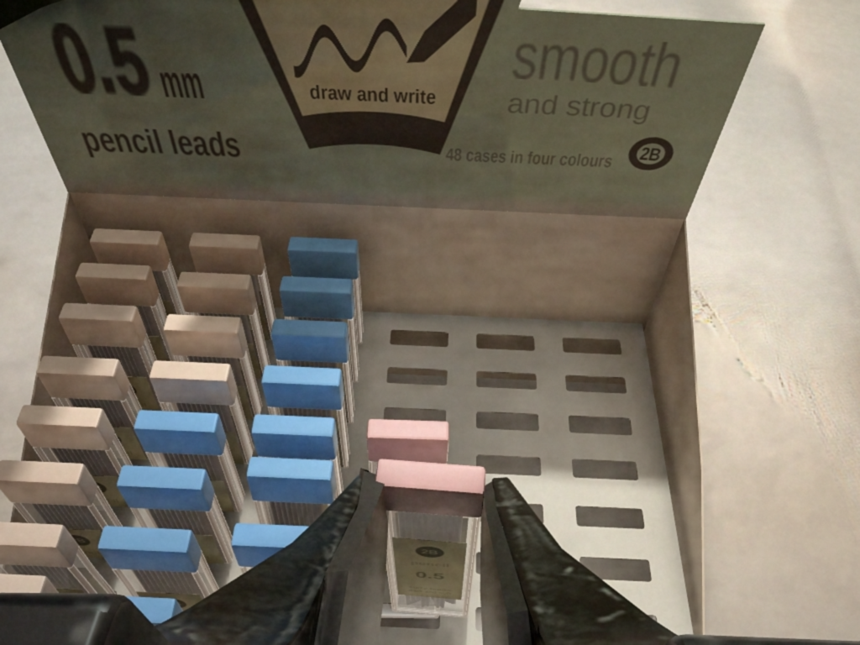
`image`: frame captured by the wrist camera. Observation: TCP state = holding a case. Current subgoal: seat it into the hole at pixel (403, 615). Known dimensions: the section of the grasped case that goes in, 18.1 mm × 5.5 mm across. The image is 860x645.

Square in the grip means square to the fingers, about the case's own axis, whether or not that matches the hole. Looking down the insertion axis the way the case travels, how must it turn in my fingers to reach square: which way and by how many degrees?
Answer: Counterclockwise, 3 degrees
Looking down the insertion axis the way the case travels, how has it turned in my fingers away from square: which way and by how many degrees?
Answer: Clockwise, 3 degrees
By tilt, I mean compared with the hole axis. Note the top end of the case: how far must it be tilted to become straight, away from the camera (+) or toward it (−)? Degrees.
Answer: 4°
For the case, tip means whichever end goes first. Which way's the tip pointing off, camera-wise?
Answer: Away from the camera.
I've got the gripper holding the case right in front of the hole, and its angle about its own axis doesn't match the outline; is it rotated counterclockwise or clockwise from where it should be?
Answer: It's rotated 3° clockwise from where it should be.
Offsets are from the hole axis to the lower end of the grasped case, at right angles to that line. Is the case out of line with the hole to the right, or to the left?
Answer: right
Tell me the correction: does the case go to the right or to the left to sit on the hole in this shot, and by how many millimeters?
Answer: To the left, 6.4 millimeters
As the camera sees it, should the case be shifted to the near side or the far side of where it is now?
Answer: the near side
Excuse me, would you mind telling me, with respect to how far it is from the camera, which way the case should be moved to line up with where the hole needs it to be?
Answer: Nearer the camera
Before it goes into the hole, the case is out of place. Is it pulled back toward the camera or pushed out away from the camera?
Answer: Pushed out
